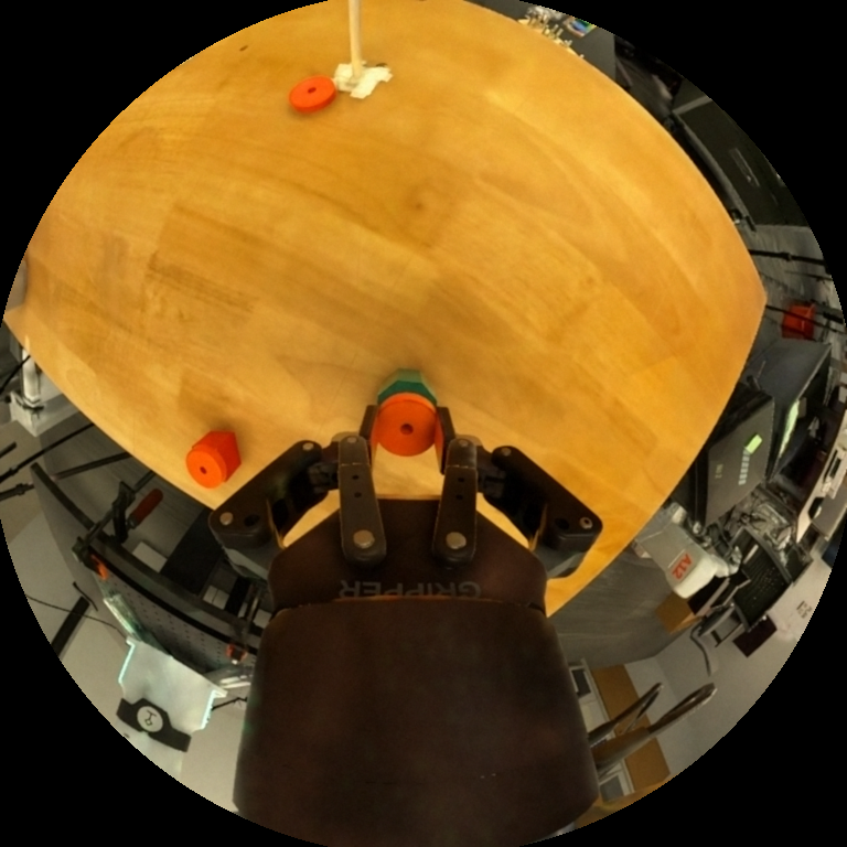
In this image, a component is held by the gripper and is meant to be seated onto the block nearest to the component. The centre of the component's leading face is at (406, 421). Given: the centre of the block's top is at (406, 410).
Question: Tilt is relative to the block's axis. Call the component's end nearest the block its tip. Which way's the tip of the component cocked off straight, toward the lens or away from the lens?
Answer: Toward
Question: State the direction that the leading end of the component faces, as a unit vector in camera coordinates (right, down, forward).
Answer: [-0.04, -0.47, 0.88]
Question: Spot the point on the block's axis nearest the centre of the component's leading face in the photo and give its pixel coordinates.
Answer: (406, 417)
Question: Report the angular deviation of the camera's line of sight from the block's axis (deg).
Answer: 20
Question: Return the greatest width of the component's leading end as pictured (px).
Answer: 62
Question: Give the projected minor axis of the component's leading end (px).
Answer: 55
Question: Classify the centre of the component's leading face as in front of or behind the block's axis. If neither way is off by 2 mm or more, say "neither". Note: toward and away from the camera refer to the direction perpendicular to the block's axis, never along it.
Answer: behind
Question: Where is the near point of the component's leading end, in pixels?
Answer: (406, 392)
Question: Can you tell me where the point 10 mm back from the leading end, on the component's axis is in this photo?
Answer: (406, 430)
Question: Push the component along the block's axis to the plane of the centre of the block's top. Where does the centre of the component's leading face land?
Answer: (406, 414)
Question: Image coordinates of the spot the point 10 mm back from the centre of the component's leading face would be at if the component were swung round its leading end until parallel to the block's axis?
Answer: (407, 428)
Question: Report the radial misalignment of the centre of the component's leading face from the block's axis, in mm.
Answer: 2.5
